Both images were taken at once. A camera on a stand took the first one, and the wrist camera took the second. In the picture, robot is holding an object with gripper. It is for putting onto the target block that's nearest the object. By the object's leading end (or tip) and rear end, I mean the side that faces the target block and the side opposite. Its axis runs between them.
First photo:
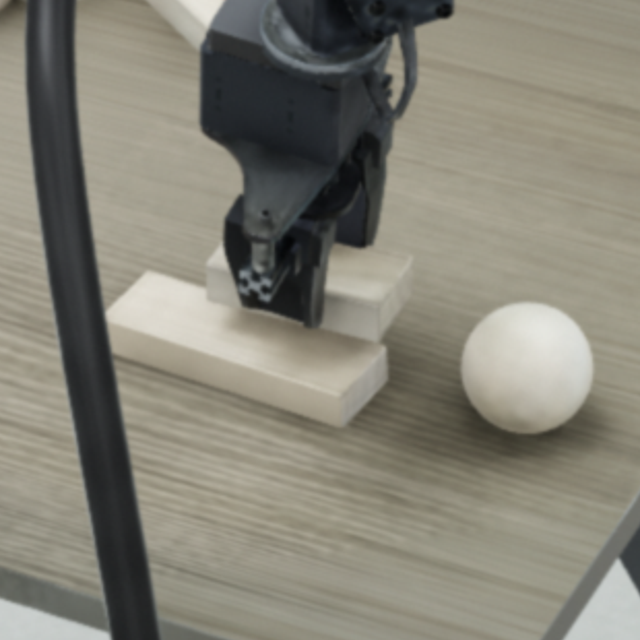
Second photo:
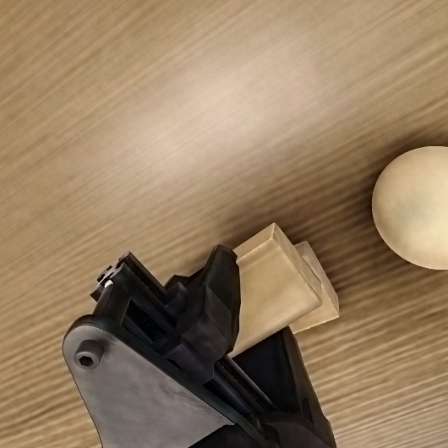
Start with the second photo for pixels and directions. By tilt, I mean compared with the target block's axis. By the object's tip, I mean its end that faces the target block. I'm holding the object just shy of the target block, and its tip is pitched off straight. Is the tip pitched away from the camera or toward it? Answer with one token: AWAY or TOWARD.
AWAY

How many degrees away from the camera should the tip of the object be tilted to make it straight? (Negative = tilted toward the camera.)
-2°

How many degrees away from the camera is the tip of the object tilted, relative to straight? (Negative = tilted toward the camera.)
2°

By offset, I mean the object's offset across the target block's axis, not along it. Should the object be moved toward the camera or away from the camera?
away from the camera

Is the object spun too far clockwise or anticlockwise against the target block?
anticlockwise

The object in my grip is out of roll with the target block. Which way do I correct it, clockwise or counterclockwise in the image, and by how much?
Clockwise, by 8°.
